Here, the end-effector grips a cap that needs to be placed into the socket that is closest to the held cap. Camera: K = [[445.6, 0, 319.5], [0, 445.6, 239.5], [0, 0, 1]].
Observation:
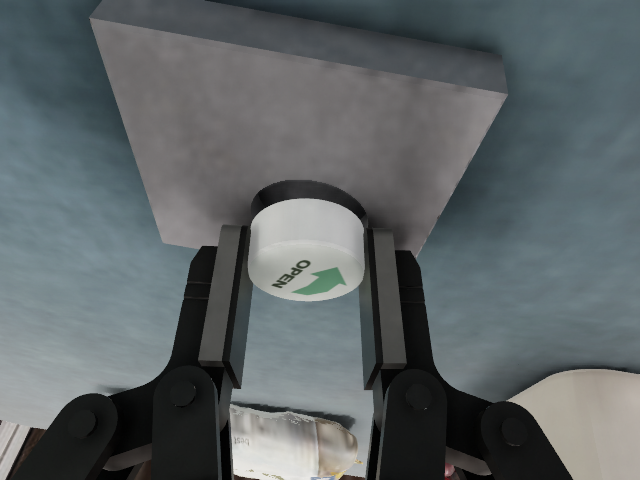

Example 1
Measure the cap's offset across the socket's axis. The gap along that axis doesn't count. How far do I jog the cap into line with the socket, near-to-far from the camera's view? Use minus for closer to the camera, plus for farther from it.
-4 mm
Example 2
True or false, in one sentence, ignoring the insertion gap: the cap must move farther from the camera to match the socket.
False, it must not move farther from the camera.
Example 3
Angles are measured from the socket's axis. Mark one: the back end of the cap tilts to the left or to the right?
right
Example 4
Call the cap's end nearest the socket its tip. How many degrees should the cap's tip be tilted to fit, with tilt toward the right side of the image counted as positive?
7°
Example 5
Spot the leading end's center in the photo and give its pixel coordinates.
(307, 233)
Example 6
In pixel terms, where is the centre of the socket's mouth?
(308, 220)
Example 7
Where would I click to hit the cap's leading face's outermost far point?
(302, 262)
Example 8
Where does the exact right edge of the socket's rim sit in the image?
(366, 230)
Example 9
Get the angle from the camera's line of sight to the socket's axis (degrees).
54
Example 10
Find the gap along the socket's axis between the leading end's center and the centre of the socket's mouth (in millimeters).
2
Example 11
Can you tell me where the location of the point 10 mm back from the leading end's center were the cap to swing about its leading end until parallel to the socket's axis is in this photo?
(301, 263)
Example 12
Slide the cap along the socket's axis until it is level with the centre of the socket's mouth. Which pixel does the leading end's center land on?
(308, 227)
